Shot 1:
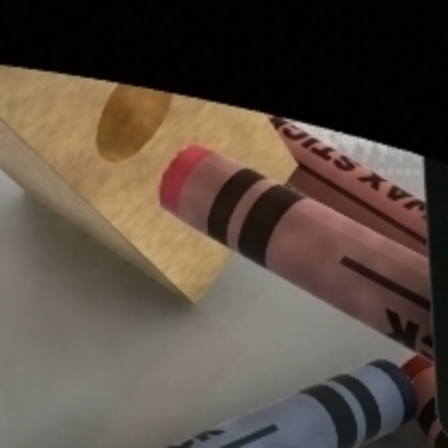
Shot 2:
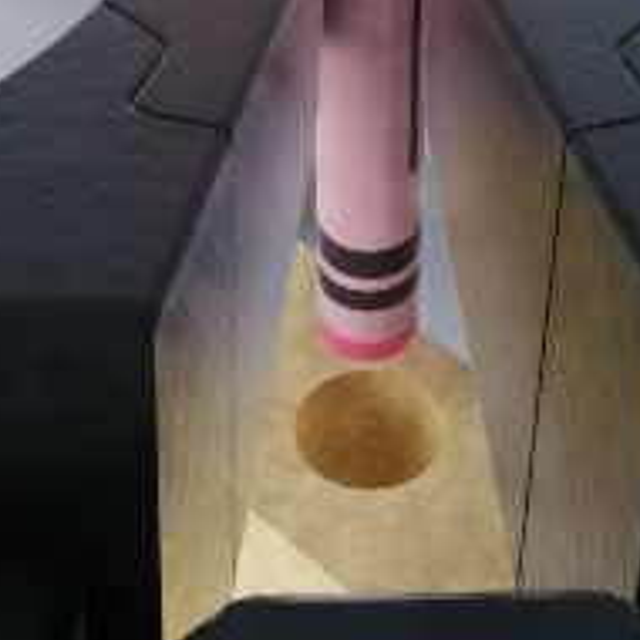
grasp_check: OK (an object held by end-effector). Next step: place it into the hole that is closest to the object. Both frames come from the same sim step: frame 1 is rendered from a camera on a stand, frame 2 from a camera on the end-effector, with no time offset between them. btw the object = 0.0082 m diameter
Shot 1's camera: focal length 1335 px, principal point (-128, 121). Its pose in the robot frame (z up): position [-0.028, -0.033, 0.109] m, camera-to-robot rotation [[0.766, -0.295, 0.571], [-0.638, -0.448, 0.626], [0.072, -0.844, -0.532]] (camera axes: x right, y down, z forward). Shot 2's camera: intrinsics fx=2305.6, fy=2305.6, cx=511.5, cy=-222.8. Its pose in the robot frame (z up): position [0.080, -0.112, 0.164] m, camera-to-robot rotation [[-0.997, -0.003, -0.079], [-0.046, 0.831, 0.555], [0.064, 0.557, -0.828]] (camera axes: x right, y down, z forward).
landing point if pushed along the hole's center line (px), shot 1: (130, 145)
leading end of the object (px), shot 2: (368, 326)

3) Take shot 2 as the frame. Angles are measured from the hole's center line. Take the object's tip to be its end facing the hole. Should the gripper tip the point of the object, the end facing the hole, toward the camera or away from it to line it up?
Toward the camera

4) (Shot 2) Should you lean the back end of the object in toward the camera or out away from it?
away
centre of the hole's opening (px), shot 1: (136, 111)
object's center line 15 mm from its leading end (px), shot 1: (300, 240)
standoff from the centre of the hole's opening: 7.1 mm
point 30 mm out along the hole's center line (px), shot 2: (376, 160)
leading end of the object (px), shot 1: (180, 176)
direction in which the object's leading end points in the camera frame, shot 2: [-0.05, 0.80, 0.60]

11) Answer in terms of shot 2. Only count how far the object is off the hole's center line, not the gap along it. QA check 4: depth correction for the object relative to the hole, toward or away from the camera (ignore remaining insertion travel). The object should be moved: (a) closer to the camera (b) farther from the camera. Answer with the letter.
a

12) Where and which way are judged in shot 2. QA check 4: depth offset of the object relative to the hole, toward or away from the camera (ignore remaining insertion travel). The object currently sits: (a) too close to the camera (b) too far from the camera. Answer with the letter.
b
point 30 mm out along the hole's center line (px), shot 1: (379, 253)
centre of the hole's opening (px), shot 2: (370, 428)
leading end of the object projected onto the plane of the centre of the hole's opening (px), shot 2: (367, 385)

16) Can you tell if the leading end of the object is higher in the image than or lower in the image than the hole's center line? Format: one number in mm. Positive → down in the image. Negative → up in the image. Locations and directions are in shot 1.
3.6

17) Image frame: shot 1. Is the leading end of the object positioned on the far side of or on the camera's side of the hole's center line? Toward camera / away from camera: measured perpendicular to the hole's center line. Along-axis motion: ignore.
far side
